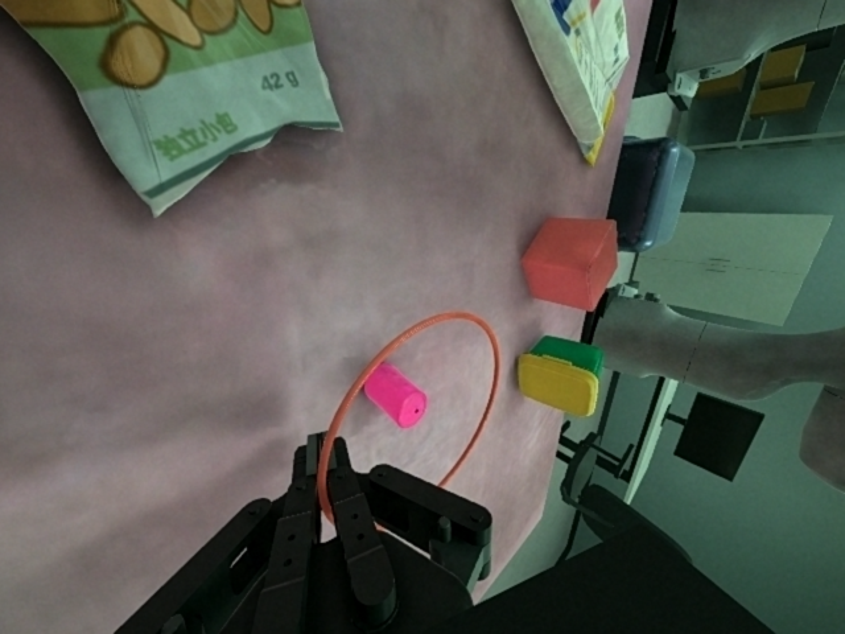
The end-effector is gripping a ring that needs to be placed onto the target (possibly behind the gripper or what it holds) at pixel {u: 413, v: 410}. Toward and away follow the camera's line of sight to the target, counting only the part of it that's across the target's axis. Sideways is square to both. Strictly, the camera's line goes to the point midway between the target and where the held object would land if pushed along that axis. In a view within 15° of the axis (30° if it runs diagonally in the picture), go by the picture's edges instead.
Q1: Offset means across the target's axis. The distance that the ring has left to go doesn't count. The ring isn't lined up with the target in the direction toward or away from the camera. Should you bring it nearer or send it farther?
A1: Farther
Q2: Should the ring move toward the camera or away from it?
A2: away
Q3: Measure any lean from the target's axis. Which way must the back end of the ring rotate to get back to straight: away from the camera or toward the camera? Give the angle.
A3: Toward the camera, 2°
